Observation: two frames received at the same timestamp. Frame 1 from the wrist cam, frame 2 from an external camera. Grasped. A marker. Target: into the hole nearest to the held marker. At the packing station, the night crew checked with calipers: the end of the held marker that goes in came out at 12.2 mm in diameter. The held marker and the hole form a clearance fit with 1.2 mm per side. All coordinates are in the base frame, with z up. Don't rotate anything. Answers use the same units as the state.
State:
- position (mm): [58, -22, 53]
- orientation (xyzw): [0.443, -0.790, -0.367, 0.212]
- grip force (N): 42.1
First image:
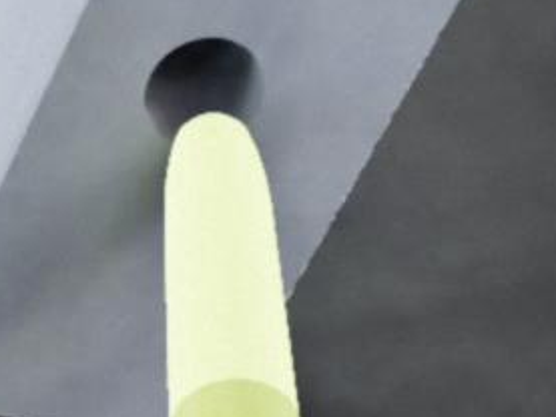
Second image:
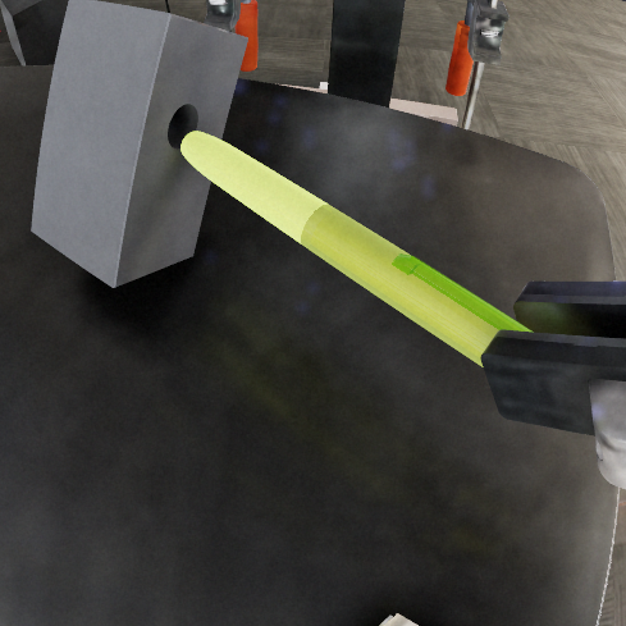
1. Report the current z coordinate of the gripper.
53
